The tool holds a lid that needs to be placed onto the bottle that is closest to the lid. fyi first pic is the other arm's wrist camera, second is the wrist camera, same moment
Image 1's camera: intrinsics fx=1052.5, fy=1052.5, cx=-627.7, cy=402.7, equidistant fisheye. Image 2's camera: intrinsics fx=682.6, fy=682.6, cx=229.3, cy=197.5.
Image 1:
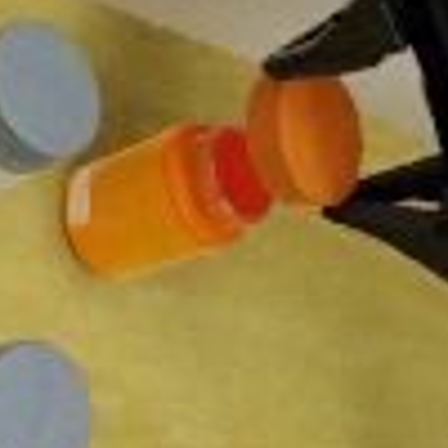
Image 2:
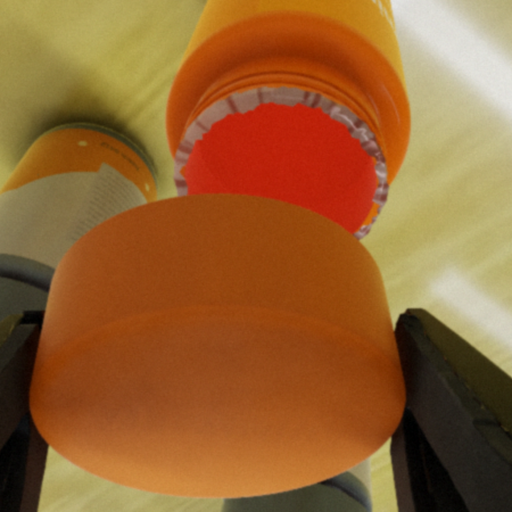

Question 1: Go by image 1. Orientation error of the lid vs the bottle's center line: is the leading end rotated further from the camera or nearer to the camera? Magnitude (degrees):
further, 6 degrees
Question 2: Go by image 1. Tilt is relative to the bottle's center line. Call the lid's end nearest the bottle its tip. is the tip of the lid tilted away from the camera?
yes
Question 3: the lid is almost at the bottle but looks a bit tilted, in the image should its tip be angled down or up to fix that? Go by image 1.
its tip should be angled down.
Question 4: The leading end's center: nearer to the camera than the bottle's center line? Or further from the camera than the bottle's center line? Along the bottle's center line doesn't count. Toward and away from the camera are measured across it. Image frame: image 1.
nearer
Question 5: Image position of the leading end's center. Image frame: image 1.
(289, 137)
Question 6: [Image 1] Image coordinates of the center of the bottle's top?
(243, 172)
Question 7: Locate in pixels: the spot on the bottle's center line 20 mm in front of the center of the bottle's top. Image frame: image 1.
(278, 160)
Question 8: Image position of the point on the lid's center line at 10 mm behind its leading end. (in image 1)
(308, 135)
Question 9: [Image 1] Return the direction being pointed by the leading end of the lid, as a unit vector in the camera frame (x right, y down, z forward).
[0.03, -0.13, 0.99]
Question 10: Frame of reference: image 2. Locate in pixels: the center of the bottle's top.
(279, 186)
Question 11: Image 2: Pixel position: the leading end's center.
(218, 311)
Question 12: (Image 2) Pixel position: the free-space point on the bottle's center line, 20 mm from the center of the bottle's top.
(270, 255)
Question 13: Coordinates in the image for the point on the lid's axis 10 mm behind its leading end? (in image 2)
(218, 368)
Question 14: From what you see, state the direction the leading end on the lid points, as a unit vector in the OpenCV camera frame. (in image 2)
[-0.02, -0.69, 0.72]
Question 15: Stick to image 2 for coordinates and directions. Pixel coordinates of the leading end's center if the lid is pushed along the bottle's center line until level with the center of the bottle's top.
(241, 190)
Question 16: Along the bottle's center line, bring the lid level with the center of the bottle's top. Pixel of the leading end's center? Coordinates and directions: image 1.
(232, 158)
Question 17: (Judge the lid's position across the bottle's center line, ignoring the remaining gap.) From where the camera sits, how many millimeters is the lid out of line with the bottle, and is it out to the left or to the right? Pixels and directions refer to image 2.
6.9 mm, to the left
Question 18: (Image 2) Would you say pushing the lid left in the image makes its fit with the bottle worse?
Yes
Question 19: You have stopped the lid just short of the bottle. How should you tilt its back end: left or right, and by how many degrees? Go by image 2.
Left, 9°
